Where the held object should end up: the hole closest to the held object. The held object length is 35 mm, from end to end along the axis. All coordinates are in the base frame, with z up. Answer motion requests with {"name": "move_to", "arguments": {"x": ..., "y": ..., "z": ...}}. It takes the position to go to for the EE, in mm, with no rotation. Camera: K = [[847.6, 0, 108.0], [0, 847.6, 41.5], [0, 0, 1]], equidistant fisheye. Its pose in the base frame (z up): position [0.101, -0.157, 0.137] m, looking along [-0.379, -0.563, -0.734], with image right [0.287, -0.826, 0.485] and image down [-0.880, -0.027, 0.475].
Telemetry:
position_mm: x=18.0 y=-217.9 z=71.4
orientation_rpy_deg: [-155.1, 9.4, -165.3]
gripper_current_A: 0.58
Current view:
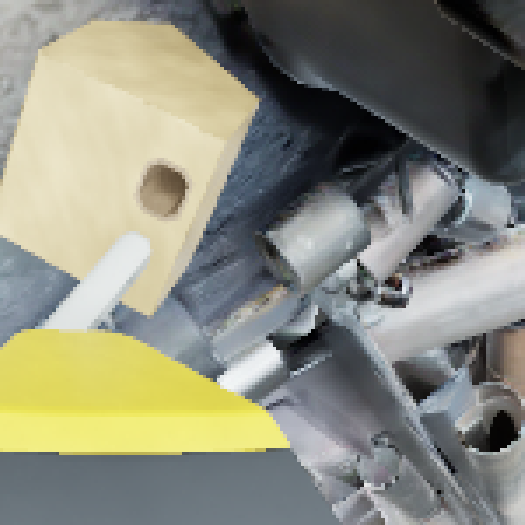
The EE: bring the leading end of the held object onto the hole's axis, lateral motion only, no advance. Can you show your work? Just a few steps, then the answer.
Now at x=18.0 y=-217.9 z=71.4
Move by x=-4.1 y=2.5 z=-3.6
x: 18.0 - 4.1 = 13.9
y: -217.9 + 2.5 = -215.4
z: 71.4 - 3.6 = 67.8
So: {"name": "move_to", "arguments": {"x": 13.9, "y": -215.4, "z": 67.8}}
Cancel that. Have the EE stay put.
{"name": "move_to", "arguments": {"x": 18.0, "y": -217.9, "z": 71.4}}
